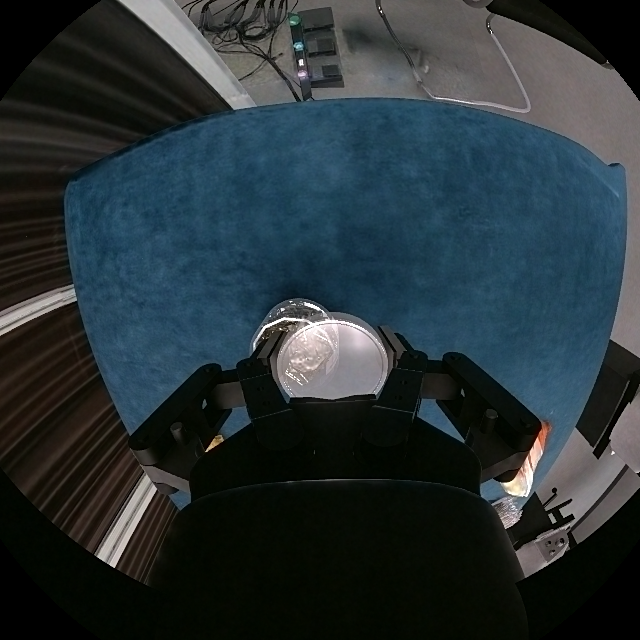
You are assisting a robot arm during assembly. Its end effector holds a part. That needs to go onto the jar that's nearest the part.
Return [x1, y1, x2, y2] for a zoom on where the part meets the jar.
[200, 210, 460, 470]
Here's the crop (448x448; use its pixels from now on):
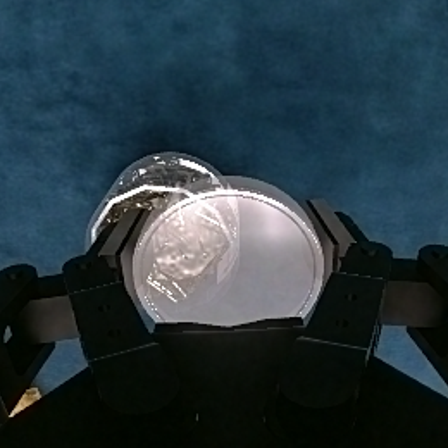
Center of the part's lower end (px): (228, 262)
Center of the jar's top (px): (161, 253)
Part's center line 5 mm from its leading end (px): (228, 271)
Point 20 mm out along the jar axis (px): (152, 284)
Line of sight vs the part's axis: 29°
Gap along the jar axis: 13 mm
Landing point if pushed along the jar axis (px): (228, 243)

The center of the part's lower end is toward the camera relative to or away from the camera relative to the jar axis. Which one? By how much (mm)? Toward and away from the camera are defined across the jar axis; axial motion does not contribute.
8 mm toward

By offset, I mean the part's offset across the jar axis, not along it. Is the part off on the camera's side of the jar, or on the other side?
the camera's side
